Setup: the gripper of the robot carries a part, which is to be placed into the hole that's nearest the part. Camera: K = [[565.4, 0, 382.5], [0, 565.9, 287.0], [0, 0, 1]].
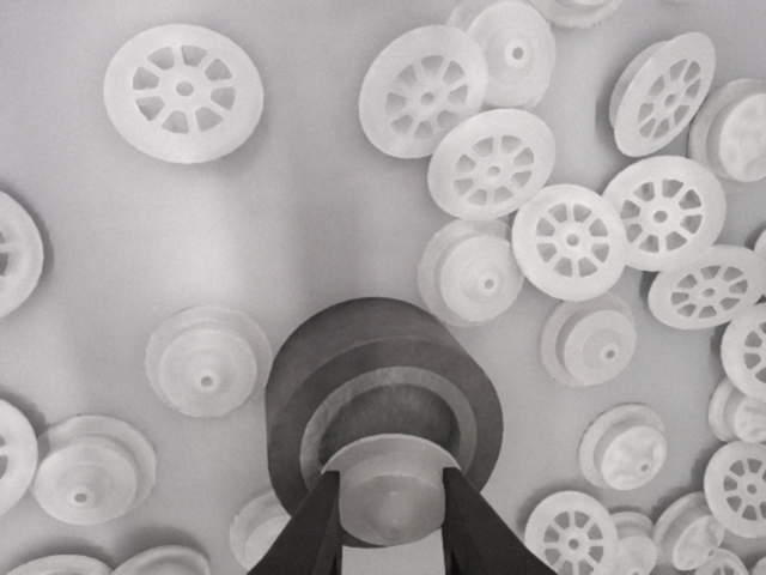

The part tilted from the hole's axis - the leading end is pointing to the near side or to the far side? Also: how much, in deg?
Near side, 10°
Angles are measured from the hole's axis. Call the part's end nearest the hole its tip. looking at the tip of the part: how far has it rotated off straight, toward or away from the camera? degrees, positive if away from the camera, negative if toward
-10°
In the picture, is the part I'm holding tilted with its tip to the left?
No
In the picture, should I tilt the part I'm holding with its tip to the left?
Yes
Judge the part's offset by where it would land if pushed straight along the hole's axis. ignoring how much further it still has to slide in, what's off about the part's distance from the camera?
it's too far
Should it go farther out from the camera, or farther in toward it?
Farther in toward the camera, 1 mm.
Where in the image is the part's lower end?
x=390, y=480
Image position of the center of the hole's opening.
x=391, y=449
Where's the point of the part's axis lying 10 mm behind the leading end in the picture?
x=392, y=524
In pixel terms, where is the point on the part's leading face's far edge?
x=411, y=523
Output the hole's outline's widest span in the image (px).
146 px
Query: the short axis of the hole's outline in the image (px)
122 px
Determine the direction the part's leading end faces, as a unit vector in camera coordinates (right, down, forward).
[-0.02, -0.52, 0.85]
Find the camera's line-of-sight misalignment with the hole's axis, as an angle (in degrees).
36°
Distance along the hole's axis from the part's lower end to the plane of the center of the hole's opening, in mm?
8 mm
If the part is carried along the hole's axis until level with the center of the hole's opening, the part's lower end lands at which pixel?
x=382, y=458
